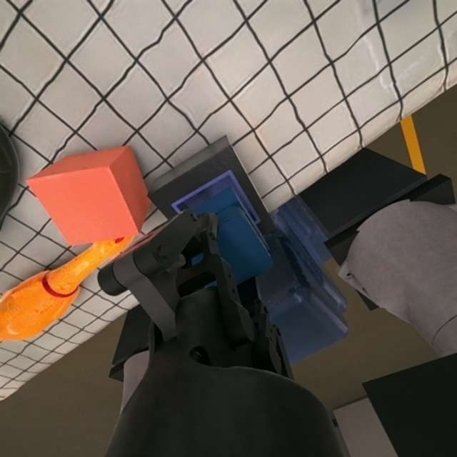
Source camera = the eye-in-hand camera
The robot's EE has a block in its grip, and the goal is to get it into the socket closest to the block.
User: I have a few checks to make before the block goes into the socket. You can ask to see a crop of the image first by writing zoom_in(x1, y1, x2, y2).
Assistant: zoom_in(120, 110, 280, 270)
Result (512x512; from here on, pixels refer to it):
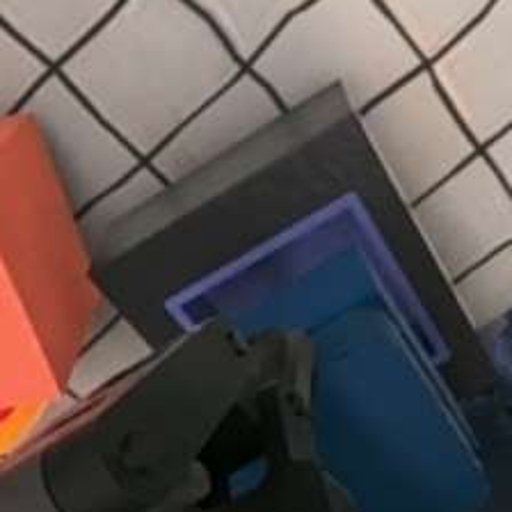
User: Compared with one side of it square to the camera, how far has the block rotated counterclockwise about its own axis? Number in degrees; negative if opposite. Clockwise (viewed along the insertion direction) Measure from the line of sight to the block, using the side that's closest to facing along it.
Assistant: 21
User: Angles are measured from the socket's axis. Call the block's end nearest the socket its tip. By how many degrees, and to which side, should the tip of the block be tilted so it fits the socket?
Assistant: 2° to the right
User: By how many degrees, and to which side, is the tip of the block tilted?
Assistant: 2° to the left
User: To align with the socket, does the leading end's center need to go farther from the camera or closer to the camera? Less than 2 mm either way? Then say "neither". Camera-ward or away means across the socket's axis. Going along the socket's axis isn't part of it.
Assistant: neither
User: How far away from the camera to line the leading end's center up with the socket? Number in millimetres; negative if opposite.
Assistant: -0.7
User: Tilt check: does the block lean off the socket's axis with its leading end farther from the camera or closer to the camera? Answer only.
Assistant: farther
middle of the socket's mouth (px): (314, 331)
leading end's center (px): (322, 372)
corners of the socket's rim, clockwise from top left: (178, 306), (349, 206), (438, 354), (284, 434)
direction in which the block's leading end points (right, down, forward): [-0.13, -0.46, 0.88]
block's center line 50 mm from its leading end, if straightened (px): (335, 479)
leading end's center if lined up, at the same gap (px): (318, 370)
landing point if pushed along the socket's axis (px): (316, 332)
